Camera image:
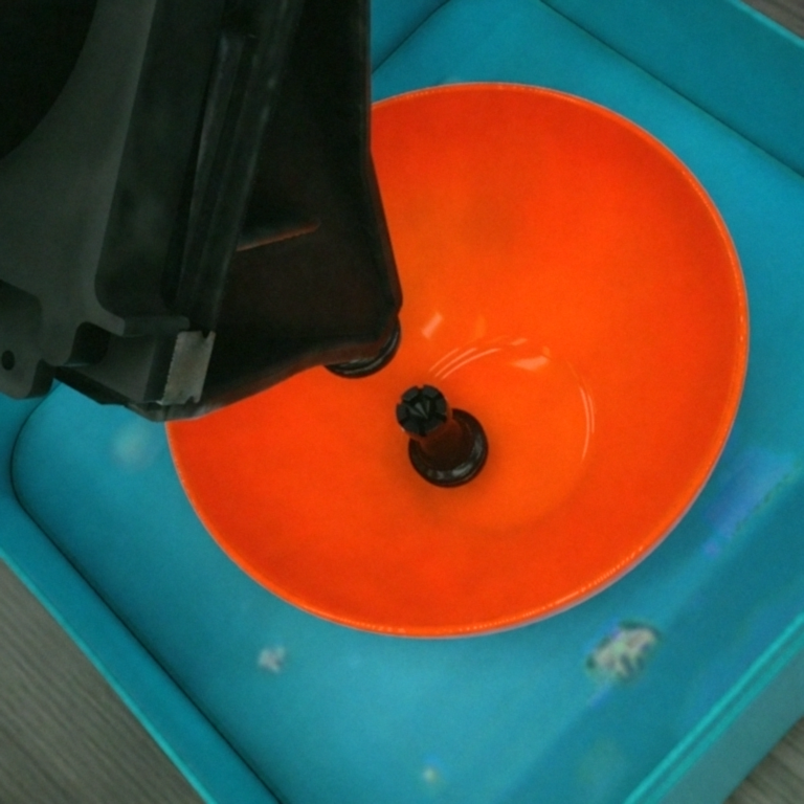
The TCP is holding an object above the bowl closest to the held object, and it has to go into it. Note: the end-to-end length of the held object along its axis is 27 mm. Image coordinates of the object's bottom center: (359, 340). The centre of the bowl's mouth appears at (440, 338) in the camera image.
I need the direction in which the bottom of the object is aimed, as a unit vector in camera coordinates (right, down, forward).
[0.24, 0.43, 0.87]
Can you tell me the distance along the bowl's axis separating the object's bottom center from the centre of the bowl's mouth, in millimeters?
1 mm
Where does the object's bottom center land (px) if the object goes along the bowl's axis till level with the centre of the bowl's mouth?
(361, 342)
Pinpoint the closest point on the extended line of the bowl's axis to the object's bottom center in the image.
(438, 336)
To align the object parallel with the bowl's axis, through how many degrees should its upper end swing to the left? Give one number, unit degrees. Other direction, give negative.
1.4
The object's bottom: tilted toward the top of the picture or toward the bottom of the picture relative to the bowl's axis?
down
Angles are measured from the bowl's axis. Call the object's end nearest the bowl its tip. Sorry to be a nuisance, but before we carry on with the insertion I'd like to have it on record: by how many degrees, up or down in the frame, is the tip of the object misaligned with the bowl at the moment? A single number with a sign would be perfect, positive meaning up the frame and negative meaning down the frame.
-4.1°
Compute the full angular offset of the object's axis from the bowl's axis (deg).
4.4°
